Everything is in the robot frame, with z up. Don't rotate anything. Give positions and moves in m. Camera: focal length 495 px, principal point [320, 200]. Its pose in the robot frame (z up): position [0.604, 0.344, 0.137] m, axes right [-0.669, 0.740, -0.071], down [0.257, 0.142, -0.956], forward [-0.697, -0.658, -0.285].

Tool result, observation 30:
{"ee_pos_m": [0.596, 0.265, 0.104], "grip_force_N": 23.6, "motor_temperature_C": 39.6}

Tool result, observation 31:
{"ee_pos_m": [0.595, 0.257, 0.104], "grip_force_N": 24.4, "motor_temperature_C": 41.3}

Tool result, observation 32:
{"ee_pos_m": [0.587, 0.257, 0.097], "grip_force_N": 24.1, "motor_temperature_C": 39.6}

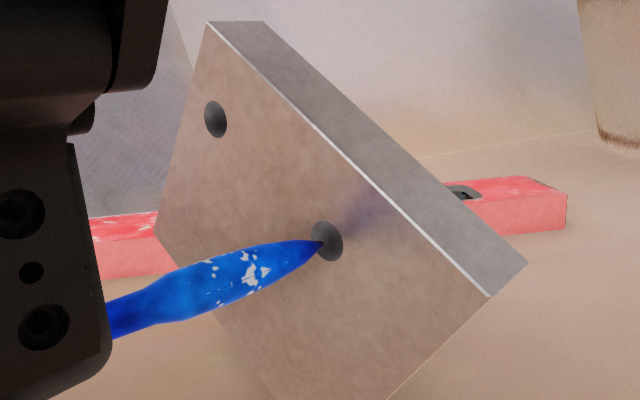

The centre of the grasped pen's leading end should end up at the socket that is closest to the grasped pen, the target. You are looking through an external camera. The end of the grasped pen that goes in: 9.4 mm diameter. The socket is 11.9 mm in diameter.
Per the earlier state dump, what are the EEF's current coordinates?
[0.587, 0.257, 0.097]
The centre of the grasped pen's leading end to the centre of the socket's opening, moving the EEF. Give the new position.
[0.585, 0.257, 0.097]
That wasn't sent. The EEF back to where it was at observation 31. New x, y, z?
[0.595, 0.257, 0.104]
